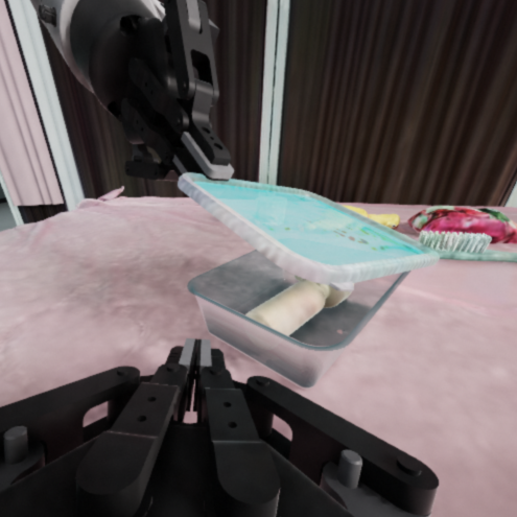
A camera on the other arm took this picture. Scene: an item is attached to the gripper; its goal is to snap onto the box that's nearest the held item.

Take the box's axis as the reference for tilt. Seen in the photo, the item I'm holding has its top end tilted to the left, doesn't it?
No

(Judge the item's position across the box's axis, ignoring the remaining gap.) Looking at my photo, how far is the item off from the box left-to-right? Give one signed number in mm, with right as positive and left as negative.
+1.3 mm

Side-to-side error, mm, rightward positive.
1.3 mm

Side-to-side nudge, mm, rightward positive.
-1.3 mm

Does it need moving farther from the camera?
Yes.

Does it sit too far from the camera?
No.

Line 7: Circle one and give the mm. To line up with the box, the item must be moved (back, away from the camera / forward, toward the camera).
Back, away from the camera, 10.8 mm
